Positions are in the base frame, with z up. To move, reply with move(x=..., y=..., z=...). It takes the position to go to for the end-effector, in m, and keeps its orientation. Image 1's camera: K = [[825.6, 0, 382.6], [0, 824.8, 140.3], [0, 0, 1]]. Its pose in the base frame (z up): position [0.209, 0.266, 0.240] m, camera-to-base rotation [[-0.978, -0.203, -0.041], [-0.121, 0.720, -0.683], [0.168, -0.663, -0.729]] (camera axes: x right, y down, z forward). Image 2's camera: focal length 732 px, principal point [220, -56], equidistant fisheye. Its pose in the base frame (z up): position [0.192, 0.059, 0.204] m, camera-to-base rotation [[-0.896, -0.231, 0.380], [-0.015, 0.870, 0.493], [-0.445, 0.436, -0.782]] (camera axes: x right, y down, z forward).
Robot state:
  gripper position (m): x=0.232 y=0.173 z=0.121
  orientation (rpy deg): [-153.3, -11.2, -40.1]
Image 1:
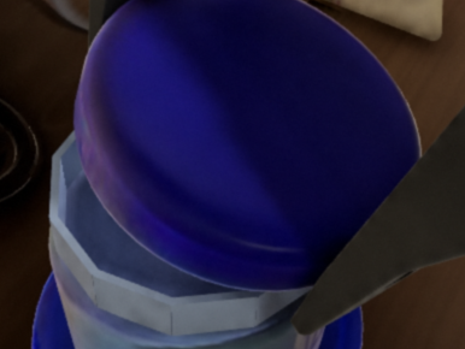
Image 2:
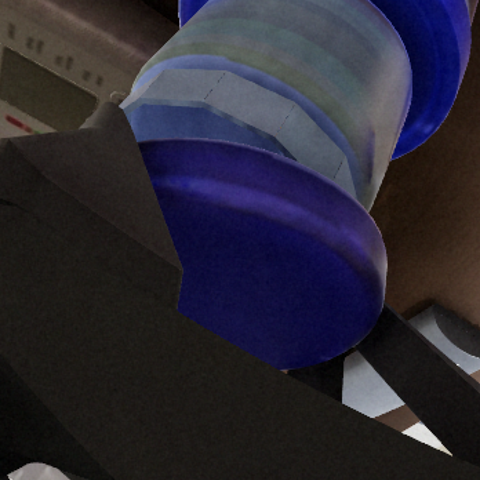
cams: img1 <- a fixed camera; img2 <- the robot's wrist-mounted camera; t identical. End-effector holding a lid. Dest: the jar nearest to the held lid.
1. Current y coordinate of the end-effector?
0.173 m
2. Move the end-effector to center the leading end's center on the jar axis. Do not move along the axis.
move(x=0.239, y=0.175, z=0.121)
